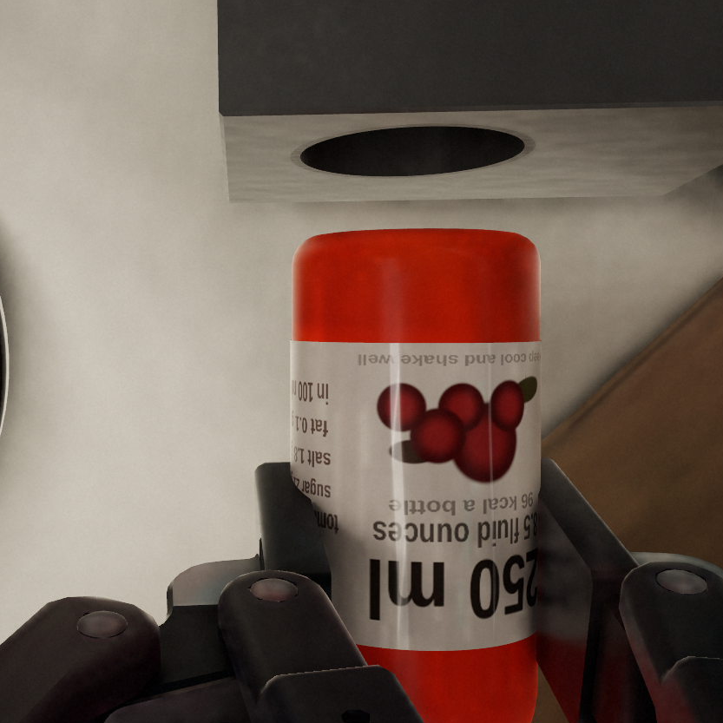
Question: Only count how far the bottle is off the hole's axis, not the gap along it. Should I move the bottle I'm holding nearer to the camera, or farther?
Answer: I should move it farther.
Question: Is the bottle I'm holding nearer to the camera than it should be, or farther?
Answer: It's nearer than it should be.
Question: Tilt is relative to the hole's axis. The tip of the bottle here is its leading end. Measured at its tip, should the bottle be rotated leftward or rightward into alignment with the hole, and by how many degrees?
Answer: Leftward, 2°
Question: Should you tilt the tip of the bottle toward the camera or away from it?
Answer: away
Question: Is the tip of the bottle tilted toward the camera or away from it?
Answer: toward
